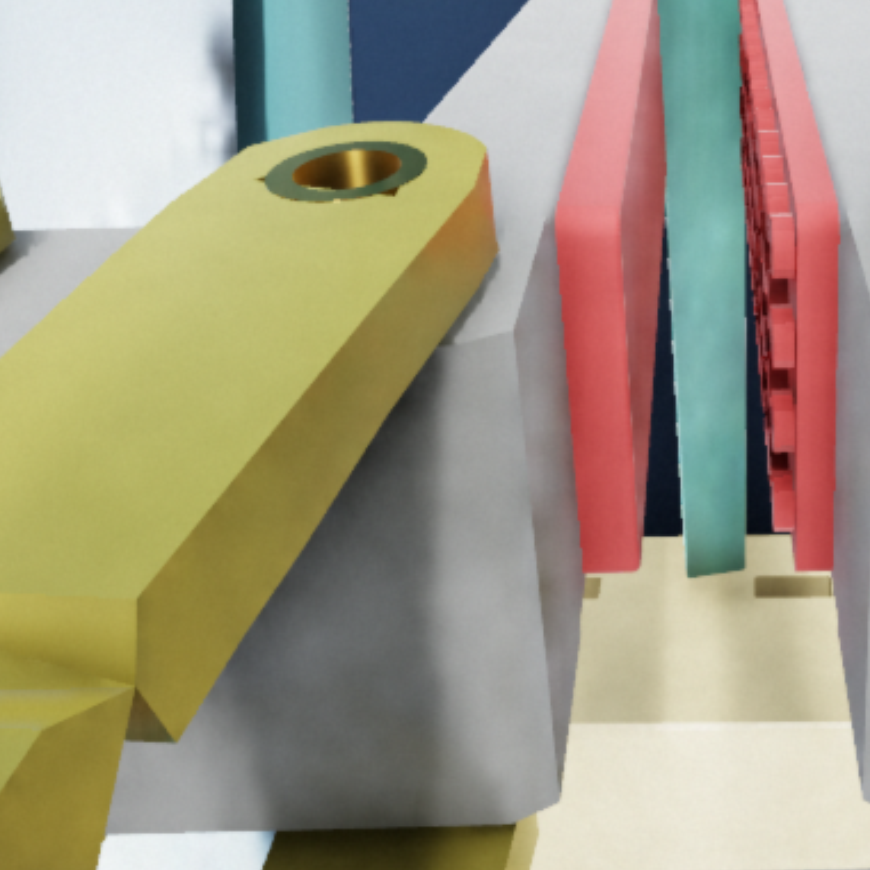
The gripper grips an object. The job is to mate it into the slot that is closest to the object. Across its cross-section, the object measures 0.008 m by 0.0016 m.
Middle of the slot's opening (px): [792, 586]
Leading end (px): [715, 569]
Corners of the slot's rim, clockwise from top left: [753, 576], [830, 575], [833, 597], [754, 597]
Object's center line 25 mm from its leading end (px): [712, 448]
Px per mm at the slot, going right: 7.4
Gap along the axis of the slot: 2.8 mm
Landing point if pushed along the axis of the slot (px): [716, 586]
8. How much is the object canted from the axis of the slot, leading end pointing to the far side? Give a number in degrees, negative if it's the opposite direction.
14.6
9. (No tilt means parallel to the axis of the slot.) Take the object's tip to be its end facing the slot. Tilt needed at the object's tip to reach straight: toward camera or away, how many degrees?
Toward, 14.6°
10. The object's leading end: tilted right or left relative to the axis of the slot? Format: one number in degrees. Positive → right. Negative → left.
-0.7
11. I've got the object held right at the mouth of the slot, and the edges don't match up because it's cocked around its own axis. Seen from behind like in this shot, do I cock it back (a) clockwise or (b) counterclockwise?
a
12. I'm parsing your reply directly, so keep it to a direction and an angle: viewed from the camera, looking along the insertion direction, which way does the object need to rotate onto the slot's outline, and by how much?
clockwise 9.8°
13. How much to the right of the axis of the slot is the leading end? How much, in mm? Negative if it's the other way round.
-10.3
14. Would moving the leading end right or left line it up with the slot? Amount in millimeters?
Right, 10.3 mm
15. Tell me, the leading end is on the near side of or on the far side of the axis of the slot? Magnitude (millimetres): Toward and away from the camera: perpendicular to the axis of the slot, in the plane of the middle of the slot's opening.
Far side, 0.2 mm
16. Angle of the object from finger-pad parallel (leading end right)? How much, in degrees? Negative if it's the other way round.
-0.1
